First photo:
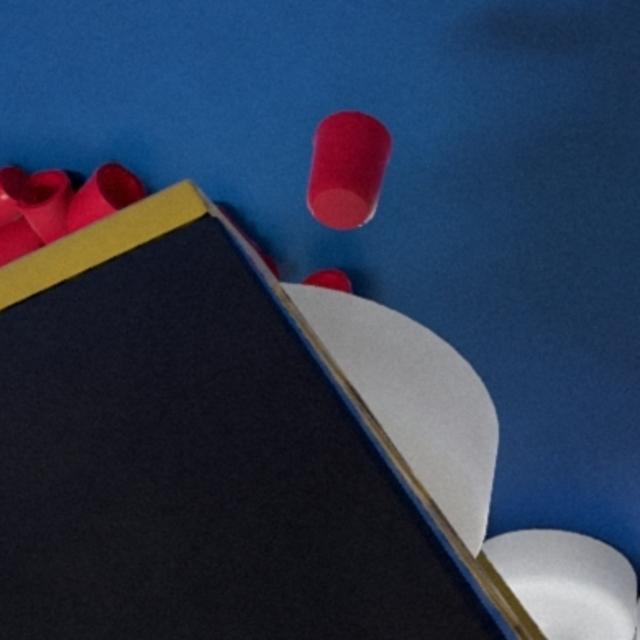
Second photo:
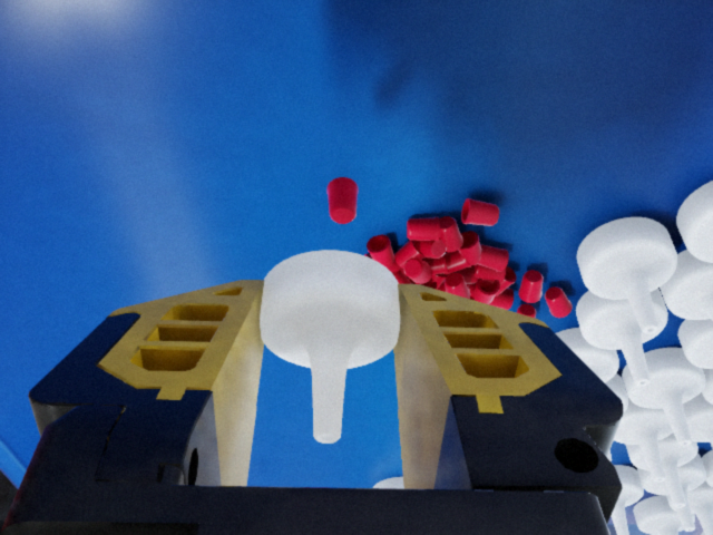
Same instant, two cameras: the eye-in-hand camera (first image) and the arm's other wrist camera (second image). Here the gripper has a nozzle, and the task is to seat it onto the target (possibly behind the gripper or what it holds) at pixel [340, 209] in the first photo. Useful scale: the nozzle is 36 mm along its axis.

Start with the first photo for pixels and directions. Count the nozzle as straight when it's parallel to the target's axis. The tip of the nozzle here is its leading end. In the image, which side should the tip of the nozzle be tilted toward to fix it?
Left
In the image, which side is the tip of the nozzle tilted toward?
Right
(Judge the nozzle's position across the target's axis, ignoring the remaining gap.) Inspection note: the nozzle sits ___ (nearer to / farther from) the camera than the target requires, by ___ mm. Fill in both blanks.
Nearer to, 4.4 mm
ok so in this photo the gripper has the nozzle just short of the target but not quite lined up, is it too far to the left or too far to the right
too far to the right
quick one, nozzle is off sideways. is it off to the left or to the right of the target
to the right
